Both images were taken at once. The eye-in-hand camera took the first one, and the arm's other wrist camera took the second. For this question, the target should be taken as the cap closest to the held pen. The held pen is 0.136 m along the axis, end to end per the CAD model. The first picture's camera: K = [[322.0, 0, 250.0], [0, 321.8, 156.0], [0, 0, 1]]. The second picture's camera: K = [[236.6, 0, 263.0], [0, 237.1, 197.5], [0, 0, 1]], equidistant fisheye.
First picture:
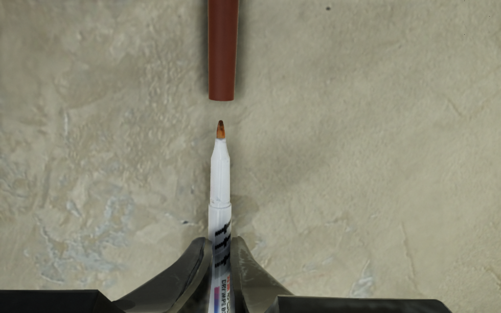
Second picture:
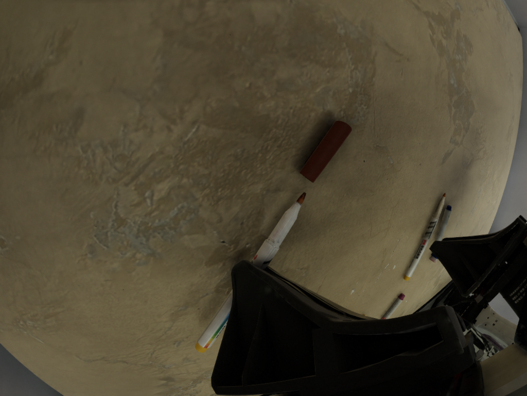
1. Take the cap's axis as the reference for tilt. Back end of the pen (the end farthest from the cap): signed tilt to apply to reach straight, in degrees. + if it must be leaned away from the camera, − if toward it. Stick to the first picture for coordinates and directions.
6°
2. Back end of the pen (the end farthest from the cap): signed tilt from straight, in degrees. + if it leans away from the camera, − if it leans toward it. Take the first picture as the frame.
-6°
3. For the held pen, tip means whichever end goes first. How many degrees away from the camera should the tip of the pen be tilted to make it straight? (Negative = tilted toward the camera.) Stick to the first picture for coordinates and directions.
-6°
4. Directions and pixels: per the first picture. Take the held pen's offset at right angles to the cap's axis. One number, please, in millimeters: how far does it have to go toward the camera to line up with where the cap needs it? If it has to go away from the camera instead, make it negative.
-7.3 mm
